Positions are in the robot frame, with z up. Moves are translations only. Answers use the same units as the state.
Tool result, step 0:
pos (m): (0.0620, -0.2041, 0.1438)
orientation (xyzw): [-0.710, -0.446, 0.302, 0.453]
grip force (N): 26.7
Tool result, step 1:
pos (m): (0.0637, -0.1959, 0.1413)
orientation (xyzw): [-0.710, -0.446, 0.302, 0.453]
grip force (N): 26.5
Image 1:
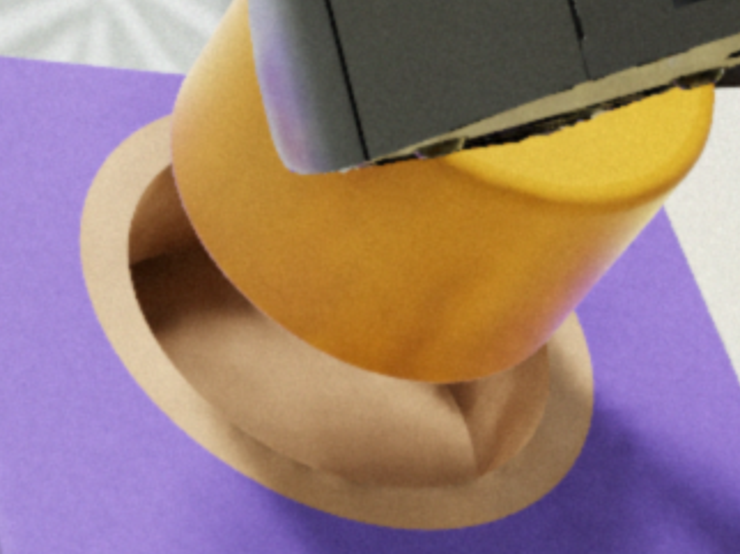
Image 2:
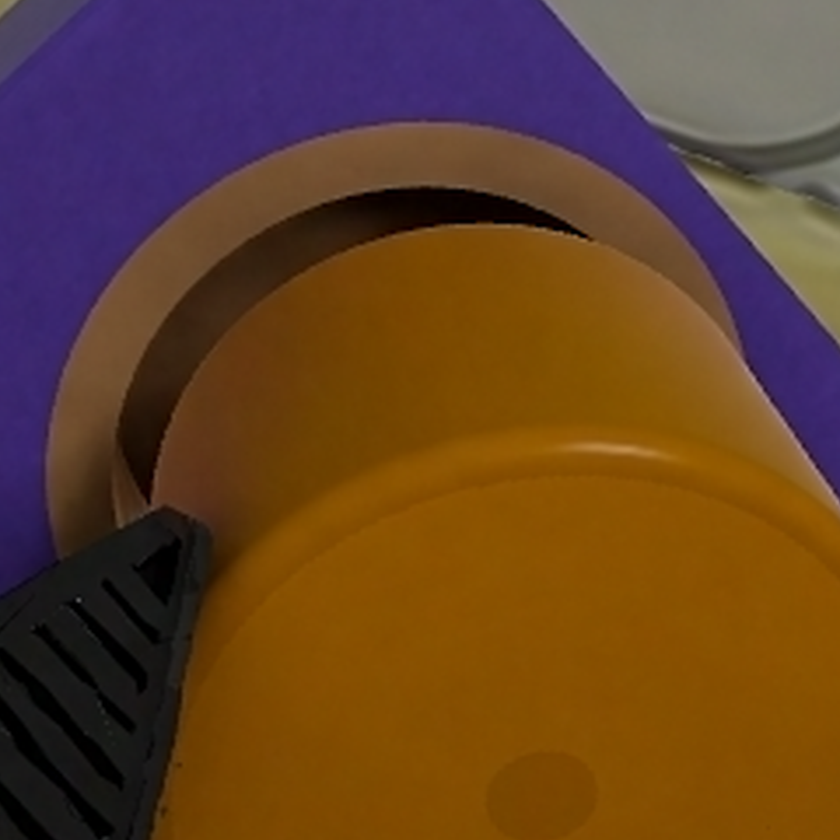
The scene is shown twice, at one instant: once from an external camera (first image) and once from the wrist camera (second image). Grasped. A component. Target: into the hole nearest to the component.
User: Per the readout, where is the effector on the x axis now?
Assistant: 0.0637
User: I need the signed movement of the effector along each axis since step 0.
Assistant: (0.0017, 0.0082, -0.0025)
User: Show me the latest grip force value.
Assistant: 26.5 N
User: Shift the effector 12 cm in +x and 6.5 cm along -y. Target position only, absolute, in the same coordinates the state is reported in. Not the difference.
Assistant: (0.1837, -0.2609, 0.1413)
